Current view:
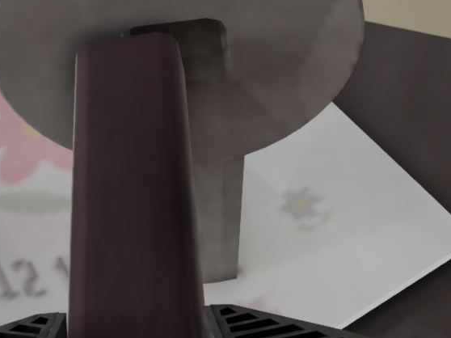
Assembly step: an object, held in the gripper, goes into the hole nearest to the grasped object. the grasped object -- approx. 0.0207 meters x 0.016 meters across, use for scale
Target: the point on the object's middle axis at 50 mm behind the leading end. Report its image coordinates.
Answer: [136, 282]

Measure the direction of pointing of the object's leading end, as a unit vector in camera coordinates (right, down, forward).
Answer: [-0.02, -0.69, 0.72]

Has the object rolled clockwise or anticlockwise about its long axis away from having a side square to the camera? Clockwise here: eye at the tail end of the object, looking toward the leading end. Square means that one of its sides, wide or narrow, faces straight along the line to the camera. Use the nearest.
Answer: anticlockwise

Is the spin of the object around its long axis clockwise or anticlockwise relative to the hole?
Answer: anticlockwise

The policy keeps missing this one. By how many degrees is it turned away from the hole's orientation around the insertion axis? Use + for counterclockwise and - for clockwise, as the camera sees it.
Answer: 3°

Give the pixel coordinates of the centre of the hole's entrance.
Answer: [175, 53]

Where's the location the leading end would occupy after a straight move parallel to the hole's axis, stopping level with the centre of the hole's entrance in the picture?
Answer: [130, 56]

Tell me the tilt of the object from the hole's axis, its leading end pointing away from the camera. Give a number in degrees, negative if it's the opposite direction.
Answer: 1

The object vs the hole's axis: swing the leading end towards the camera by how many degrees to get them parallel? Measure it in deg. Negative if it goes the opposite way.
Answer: 1
